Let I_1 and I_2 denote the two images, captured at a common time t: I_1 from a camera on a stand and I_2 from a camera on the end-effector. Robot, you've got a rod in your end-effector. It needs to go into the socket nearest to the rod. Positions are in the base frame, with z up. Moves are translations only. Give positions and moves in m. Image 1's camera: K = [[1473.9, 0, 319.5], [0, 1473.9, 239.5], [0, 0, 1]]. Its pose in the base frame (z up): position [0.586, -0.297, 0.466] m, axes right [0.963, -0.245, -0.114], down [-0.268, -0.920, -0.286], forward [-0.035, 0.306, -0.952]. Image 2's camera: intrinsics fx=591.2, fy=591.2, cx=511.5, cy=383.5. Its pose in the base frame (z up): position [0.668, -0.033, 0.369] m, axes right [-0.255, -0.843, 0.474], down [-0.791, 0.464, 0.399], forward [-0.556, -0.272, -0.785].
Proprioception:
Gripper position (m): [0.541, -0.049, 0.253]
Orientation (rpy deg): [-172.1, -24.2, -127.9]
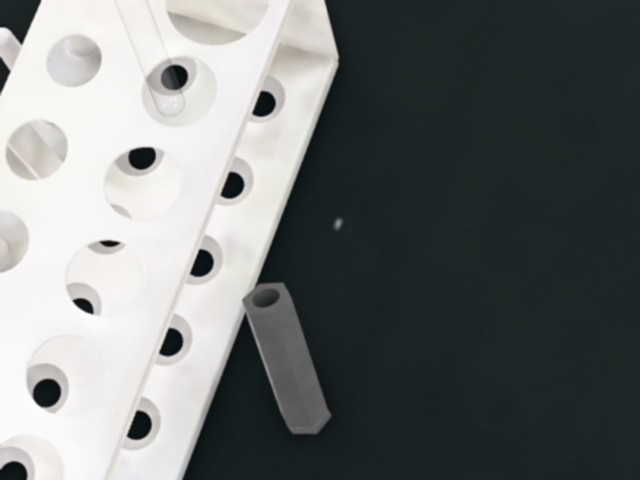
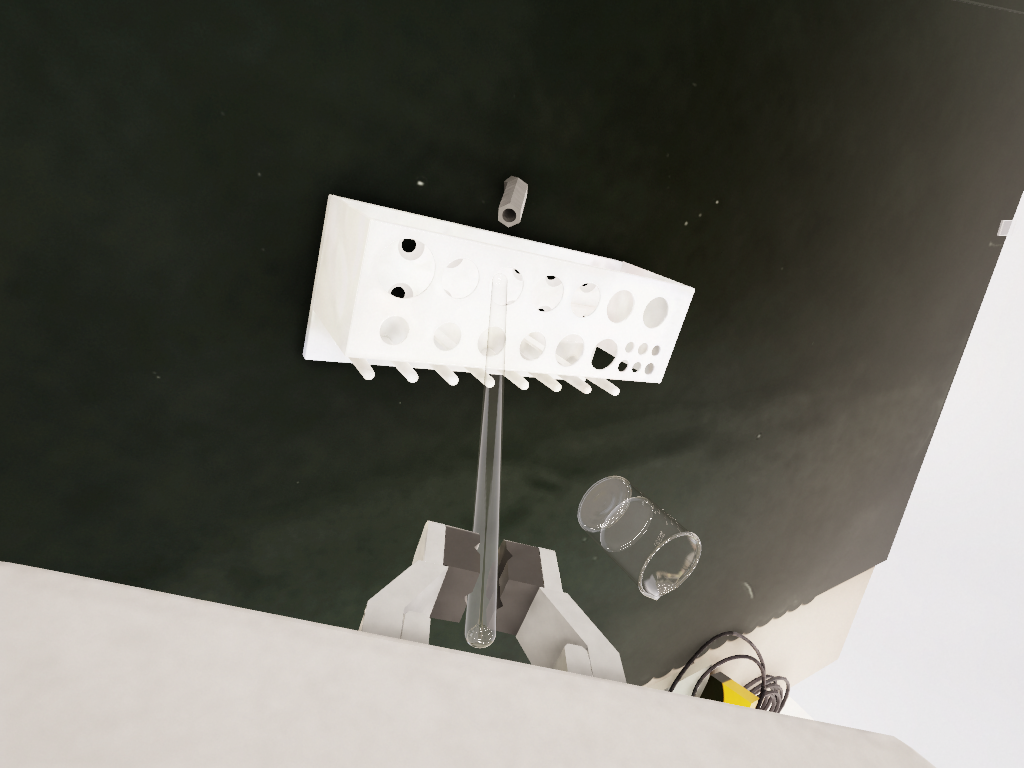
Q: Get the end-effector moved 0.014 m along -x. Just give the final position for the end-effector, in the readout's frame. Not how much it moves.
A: [0.527, -0.049, 0.253]

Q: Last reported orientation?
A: [-172.1, -24.2, -127.9]
